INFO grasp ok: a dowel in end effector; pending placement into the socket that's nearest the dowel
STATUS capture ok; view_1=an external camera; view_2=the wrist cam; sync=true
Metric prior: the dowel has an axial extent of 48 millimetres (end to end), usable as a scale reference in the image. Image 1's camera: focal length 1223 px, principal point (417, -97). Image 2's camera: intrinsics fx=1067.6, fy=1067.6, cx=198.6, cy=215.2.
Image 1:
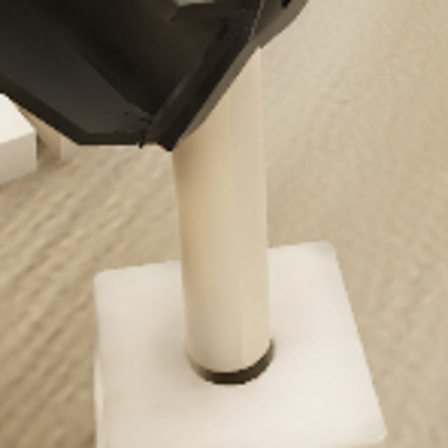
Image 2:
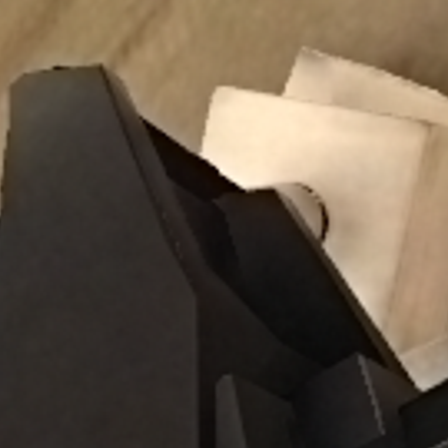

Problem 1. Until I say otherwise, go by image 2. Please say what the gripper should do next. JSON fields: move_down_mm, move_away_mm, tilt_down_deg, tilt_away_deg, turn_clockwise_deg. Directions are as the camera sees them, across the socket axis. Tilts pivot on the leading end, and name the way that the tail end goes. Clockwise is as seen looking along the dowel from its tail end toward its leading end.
{"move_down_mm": 0.3, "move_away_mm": 0.4, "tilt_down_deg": -4, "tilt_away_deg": 3, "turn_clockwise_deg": 0}
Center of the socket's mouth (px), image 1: (230, 348)
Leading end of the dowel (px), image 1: (229, 341)
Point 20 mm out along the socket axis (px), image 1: (238, 213)
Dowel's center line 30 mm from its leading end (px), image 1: (216, 122)
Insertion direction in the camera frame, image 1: [-0.11, 0.88, 0.47]
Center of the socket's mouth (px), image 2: (290, 222)
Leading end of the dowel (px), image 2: (288, 220)
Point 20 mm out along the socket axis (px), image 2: (210, 226)
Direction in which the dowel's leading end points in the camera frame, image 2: [0.45, -0.08, 0.89]
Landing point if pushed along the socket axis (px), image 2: (293, 220)
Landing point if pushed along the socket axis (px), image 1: (228, 351)

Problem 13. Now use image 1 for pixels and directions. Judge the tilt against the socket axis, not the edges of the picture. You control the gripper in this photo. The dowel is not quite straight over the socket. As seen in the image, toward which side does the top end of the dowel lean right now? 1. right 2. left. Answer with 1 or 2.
2

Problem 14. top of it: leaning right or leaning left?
left
